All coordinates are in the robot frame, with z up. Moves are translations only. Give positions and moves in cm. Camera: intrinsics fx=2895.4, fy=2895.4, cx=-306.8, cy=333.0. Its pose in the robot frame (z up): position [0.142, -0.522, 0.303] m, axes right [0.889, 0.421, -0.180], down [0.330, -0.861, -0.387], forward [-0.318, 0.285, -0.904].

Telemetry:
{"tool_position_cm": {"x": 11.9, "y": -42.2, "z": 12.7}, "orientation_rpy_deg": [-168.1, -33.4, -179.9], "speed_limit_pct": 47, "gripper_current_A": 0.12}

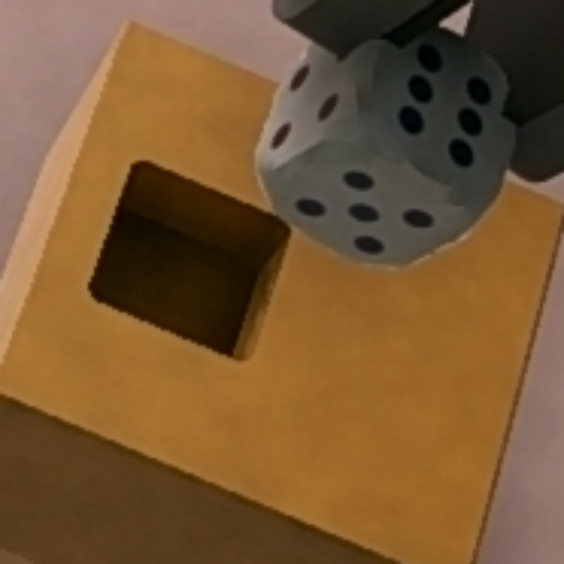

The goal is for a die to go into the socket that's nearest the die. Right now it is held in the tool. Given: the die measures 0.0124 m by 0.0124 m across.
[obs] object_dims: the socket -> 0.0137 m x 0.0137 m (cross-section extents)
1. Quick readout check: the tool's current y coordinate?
-42.2
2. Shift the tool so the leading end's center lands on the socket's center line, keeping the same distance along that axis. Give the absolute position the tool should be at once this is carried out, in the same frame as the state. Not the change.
{"x": 11.6, "y": -41.7, "z": 12.7}
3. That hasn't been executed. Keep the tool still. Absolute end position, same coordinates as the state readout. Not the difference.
{"x": 11.9, "y": -42.2, "z": 12.7}
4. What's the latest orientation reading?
[-168.1, -33.4, -179.9]
